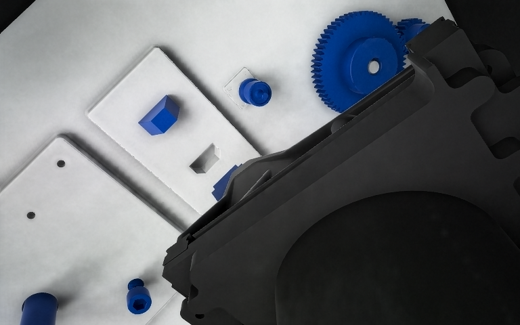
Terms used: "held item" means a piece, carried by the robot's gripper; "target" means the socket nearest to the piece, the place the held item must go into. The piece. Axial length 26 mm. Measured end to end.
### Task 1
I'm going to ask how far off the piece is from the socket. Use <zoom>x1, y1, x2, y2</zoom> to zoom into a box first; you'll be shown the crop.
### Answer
<zoom>170, 120, 270, 220</zoom>
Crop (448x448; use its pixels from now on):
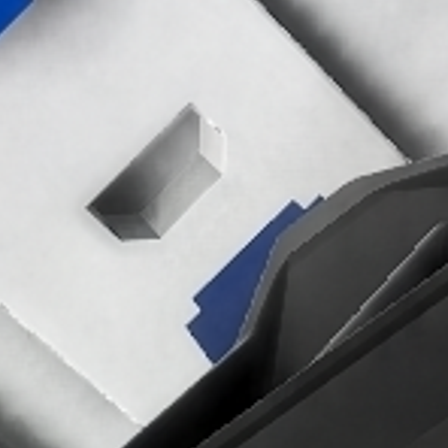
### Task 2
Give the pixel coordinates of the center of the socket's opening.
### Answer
[165, 181]
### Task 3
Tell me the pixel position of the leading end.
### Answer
[264, 271]
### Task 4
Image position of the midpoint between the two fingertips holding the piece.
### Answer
[364, 249]
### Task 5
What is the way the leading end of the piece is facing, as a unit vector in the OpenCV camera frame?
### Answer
[-0.32, -0.23, 0.92]
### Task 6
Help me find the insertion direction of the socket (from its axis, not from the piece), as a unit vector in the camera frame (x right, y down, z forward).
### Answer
[-0.37, -0.27, 0.89]
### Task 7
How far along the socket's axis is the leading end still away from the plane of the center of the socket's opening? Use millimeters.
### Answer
23.1 mm
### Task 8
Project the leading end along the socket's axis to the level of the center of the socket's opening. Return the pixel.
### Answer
[209, 215]
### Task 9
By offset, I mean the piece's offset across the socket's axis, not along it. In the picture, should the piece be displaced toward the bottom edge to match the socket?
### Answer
No
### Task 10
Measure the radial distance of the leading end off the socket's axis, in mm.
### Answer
7.7 mm
